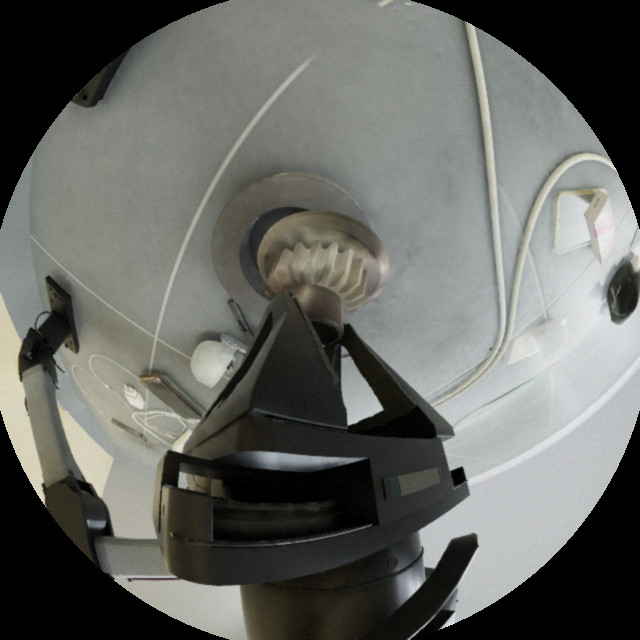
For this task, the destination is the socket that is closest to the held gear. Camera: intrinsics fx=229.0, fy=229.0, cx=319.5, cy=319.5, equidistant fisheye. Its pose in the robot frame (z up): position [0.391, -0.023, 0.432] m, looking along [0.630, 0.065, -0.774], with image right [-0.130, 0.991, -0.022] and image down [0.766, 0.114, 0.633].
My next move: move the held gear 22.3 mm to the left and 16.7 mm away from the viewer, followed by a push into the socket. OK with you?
No. Tilt the held gear's tail end 3° to the right and 21° toward the viewer, pivoting on its leading end. Then make that move, and slide it straight in.

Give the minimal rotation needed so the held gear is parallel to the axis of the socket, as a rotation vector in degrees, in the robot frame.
[-4, -21, 0]

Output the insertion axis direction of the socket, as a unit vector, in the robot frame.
[0.00, 0.00, -1.00]

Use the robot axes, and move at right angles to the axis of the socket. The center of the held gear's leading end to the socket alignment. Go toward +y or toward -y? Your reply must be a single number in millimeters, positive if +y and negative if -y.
-23.4

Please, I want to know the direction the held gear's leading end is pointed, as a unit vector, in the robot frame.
[-0.35, 0.07, -0.93]
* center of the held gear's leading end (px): (322, 266)
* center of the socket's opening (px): (290, 261)
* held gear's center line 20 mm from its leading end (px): (317, 292)
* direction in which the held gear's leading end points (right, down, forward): [0.14, -0.85, 0.50]
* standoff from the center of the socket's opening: 33.5 mm
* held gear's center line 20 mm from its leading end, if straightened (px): (322, 282)
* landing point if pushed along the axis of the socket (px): (323, 246)
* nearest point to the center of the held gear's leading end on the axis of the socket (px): (283, 283)
